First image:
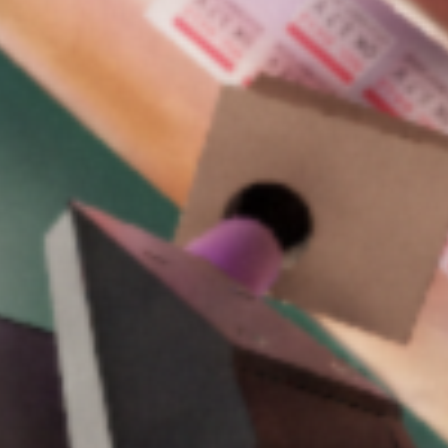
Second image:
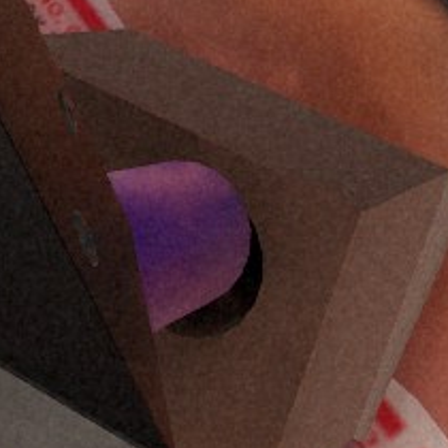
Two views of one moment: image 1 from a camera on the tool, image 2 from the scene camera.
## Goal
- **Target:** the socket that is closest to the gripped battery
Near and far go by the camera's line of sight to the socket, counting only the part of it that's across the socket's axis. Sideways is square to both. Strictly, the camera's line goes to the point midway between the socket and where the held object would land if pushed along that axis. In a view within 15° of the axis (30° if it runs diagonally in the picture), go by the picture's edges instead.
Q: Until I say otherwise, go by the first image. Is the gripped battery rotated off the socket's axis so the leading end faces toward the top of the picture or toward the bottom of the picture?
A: Up
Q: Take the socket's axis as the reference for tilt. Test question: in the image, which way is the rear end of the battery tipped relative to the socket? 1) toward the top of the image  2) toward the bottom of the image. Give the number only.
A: 2
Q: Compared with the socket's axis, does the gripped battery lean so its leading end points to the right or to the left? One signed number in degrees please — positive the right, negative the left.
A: 9
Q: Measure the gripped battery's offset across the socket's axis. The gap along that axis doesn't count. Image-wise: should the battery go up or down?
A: Up
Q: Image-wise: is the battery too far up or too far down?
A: Too far down
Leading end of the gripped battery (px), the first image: (244, 255)
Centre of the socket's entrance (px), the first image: (266, 227)
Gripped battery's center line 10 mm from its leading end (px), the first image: (230, 266)
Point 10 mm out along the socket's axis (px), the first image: (261, 232)
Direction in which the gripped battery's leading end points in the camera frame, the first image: [0.39, -0.19, 0.90]
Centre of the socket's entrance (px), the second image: (189, 256)
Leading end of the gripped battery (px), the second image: (184, 232)
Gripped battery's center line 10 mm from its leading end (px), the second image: (154, 242)
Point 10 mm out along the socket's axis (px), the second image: (149, 273)
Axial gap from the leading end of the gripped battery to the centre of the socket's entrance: 0.87 cm
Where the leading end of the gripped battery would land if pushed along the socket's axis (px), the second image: (217, 220)
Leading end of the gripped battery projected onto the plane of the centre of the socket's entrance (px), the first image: (248, 249)
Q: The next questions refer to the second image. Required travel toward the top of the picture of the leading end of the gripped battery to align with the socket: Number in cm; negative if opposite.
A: -0.31
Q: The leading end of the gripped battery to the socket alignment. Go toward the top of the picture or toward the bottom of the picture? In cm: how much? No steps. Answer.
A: Down, 0.31 cm
